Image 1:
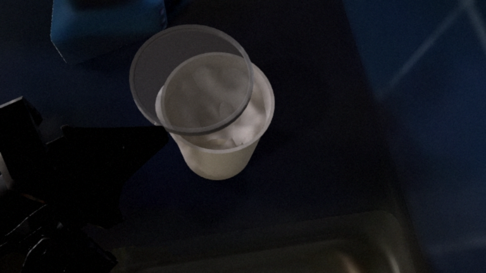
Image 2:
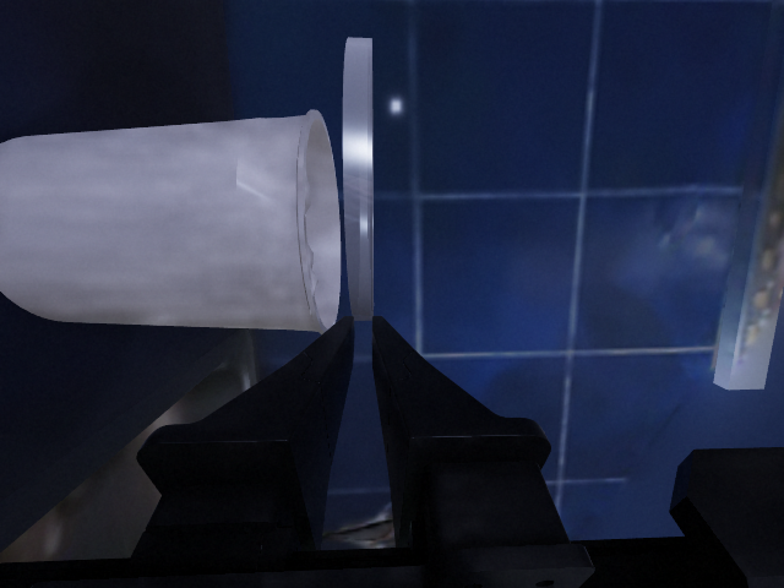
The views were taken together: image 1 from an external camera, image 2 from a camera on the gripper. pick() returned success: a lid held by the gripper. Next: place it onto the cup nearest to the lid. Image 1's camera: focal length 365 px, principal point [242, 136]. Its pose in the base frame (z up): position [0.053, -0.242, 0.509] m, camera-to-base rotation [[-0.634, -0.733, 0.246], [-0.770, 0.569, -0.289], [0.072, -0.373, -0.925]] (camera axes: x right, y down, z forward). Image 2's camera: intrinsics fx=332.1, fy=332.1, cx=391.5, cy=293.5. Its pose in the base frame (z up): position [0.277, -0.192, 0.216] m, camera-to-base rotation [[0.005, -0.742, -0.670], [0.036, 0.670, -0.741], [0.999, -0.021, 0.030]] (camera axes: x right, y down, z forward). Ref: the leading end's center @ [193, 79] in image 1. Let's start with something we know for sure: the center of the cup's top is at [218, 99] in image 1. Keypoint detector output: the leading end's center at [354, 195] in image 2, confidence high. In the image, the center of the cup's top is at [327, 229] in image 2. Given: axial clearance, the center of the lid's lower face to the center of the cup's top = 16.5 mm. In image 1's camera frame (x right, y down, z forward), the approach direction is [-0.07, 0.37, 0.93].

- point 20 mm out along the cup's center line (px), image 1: [218, 89]
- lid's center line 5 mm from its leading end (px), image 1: [192, 77]
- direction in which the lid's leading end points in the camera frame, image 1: [-0.09, 0.36, 0.93]
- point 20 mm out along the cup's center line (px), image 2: [365, 229]
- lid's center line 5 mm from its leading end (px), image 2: [365, 195]
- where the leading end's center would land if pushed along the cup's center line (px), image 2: [318, 195]
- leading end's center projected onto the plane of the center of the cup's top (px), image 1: [193, 88]

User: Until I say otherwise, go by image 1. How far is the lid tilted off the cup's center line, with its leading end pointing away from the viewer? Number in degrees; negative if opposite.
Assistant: +1

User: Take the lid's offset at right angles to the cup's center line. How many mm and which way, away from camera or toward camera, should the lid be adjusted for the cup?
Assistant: 13.6 mm toward the camera.

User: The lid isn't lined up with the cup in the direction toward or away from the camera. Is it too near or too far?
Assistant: Too far

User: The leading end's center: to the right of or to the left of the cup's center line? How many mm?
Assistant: left, 23.5 mm

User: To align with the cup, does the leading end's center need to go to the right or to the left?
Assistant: right
